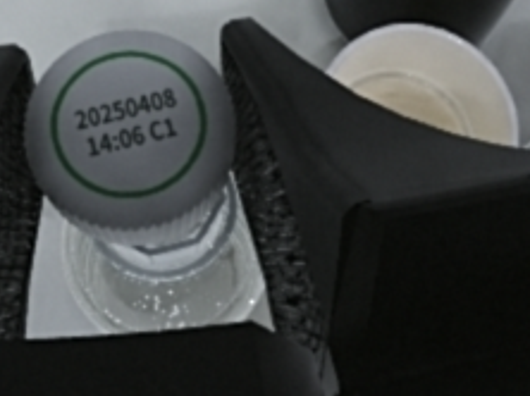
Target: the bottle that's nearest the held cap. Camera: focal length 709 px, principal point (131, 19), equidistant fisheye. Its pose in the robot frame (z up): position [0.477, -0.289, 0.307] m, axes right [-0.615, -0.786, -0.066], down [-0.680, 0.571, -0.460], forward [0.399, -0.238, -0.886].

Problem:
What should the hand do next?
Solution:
Move the held cap 3.2 mm to the right and 1.2 mm toward the bottom of the picture. Then guide it straight on.
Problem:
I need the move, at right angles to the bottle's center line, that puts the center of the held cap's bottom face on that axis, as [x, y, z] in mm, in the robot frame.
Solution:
[-2.9, -1.8, 0.0]
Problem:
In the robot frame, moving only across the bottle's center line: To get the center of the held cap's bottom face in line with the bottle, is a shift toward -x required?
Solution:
yes
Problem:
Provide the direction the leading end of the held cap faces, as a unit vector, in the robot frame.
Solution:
[0.00, 0.00, -1.00]
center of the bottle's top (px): (158, 189)
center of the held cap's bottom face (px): (134, 151)
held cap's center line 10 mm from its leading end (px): (130, 131)
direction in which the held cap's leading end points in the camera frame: [0.07, 0.46, 0.89]
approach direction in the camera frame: [0.07, 0.46, 0.89]
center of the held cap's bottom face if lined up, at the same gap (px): (154, 157)
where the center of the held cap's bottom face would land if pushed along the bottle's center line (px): (141, 184)
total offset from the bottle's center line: 3.4 mm
